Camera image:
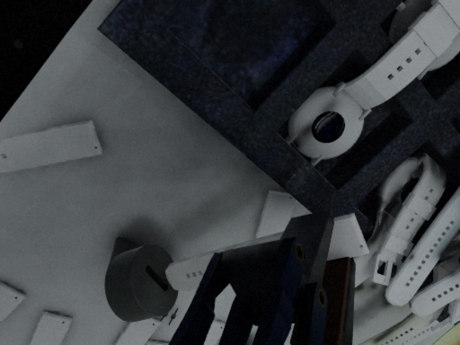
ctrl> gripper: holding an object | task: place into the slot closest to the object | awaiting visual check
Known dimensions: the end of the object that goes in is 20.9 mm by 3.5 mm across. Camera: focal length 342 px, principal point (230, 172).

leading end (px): (168, 279)
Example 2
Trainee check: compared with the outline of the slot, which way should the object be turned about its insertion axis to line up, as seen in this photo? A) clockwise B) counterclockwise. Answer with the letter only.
B
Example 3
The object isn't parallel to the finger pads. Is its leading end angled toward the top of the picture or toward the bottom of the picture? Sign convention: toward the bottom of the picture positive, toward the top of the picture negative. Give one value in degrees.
0
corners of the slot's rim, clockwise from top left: (147, 263), (168, 286), (166, 293), (144, 270)
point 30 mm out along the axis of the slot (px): (195, 267)
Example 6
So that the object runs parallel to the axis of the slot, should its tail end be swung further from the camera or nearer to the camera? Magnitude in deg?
0°
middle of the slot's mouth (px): (157, 278)
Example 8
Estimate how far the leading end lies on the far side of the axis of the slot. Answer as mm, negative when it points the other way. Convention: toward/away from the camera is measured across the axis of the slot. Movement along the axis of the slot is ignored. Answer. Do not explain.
4.8
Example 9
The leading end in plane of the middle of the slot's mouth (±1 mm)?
no
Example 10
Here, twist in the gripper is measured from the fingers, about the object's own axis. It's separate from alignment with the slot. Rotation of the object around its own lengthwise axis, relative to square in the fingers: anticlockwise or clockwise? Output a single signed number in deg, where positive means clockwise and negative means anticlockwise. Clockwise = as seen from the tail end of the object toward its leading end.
8
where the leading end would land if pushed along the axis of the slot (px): (162, 281)
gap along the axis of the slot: 4.6 mm
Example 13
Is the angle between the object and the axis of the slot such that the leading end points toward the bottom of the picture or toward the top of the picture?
up
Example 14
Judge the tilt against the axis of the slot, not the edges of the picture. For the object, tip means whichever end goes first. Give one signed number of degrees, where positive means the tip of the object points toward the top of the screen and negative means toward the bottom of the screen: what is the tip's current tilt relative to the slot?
2
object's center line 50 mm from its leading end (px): (236, 263)
